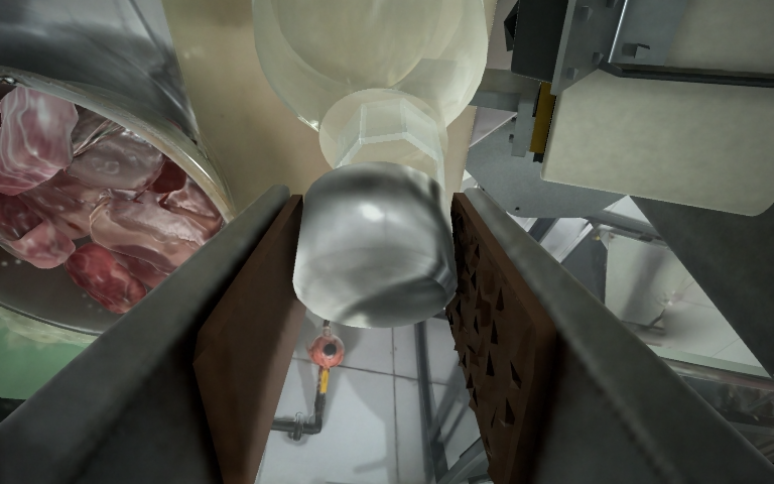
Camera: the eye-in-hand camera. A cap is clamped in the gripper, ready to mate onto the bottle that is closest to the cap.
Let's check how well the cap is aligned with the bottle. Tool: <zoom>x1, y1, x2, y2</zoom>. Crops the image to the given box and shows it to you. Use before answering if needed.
<zoom>270, 80, 530, 340</zoom>
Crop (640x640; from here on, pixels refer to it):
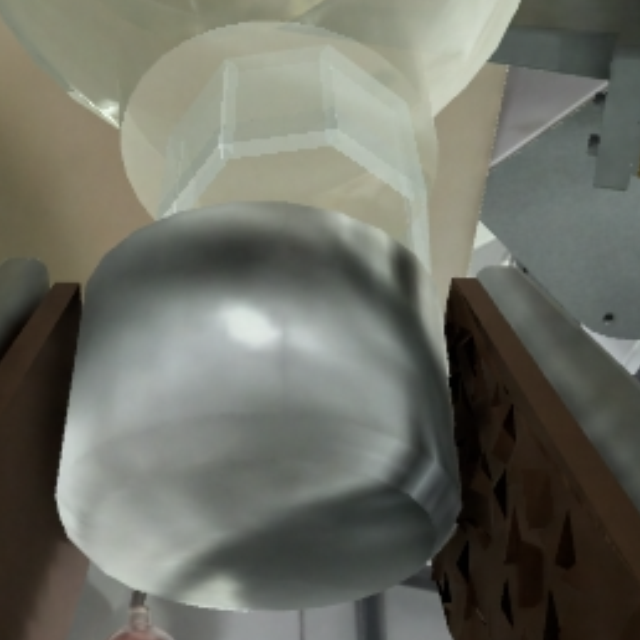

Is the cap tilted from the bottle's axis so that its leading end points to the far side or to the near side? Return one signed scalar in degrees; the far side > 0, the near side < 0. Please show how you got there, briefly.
If it were straight, the cap would be seen about 38° from end-on
It's seen about 53° from end-on
Its rear end leans 53 - 38 = 15° to the far side, so its leading end points to the near side
Answer: -15

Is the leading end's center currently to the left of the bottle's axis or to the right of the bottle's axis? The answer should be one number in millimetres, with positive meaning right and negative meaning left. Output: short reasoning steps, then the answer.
Leading end at (262, 327), bottle at (298, 257)
Gap along the axis ≈ 6.4 mm
Pushed straight on, it lands at (262, 283)
Its miss has a component of 36.3 px left
Scale that way ≈ 11.41 px/mm
Offset = 36.3 / 11.41 = 3.2 mm
Answer: -3.2

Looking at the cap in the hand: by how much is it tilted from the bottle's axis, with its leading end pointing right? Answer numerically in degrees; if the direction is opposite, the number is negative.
2

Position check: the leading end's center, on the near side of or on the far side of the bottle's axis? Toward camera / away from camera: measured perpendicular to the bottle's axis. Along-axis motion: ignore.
far side

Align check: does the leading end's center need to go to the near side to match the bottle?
yes

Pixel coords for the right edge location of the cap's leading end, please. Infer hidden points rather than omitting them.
(441, 326)

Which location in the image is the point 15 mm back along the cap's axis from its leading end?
(259, 485)

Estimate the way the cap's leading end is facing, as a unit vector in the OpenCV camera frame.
[0.00, -0.84, 0.55]
